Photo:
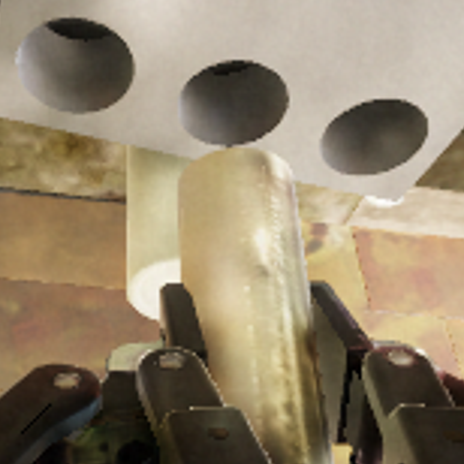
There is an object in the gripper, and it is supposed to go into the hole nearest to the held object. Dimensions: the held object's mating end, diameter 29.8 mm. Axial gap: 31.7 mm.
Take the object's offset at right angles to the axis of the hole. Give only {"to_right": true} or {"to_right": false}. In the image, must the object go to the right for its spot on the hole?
{"to_right": true}
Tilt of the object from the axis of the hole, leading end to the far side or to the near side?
Near side
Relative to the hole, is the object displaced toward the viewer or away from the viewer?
Toward the viewer
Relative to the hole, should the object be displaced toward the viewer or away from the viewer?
Away from the viewer
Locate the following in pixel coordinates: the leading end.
x=234, y=184
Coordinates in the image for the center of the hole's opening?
x=232, y=106
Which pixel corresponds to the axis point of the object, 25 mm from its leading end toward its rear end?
x=241, y=266
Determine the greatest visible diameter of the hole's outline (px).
113 px
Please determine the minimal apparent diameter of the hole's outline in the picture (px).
85 px
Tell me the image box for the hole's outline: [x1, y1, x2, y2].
[177, 60, 289, 146]
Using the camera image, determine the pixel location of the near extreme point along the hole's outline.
x=228, y=60
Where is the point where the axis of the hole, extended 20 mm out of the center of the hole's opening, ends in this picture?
x=237, y=156
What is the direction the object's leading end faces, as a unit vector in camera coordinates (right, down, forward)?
[-0.01, -0.86, 0.51]
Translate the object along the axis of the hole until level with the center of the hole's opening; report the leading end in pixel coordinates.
x=225, y=100
